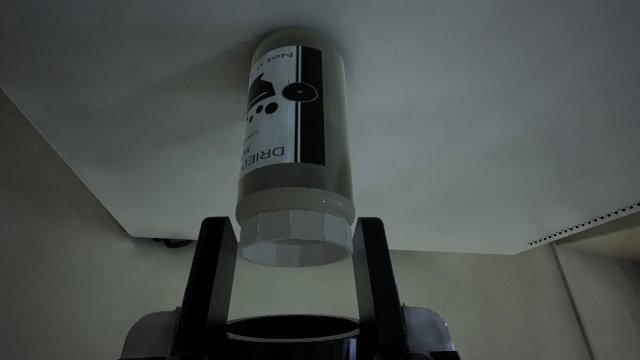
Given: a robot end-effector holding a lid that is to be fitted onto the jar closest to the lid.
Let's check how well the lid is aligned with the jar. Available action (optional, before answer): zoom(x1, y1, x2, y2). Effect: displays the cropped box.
zoom(180, 120, 420, 360)
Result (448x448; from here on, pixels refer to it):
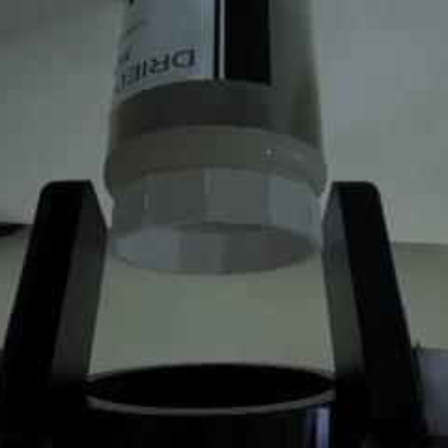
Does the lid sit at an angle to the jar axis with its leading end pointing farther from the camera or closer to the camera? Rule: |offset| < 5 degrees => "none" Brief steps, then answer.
If it were straight, the lid would be seen about 87° from end-on
It's seen about 99° from end-on
Its tail end leans 99 - 87 = 12° farther from the camera, so its leading end points closer to the camera
=> closer
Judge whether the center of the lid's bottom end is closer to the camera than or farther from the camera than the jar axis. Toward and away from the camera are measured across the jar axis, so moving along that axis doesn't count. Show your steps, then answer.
Leading end at [211, 382], jar at [215, 252]
Gap along the axis ≈ 22.0 mm
Pushed straight on, it lands at [213, 238]
Its miss has a component of 13.2 px closer to the camera
Scale that way ≈ 1.53 px/mm
Offset = 13.2 / 1.53 = 8.6 mm
=> closer
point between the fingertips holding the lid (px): [213, 198]
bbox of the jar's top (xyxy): [107, 220, 321, 275]
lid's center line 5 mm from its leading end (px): [210, 418]
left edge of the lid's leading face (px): [60, 385]
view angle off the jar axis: 75 degrees
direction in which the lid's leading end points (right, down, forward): [0.00, -0.96, 0.26]
